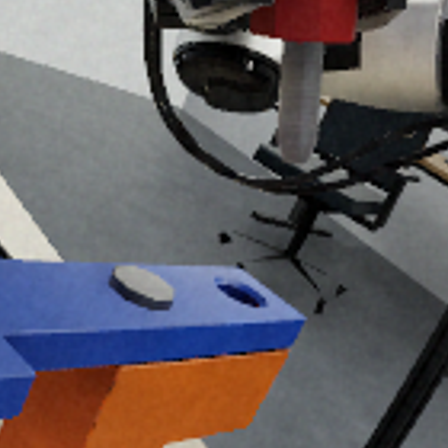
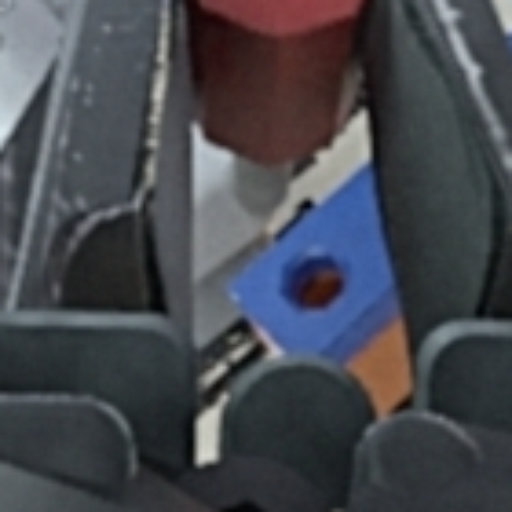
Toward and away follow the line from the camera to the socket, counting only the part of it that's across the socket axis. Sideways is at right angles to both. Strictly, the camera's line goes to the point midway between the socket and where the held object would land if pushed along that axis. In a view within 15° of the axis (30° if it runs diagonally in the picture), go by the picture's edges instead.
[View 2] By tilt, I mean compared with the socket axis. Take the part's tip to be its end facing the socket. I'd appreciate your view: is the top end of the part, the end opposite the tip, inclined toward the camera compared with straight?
Yes

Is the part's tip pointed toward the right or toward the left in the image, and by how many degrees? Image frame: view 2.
Toward the left, 19°

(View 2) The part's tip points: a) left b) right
a

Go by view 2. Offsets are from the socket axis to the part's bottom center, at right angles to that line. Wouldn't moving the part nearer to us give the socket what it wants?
No

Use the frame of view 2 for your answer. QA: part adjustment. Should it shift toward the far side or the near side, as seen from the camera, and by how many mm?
Far side, 3 mm

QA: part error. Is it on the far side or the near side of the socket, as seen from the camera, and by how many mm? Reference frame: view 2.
Near side, 3 mm
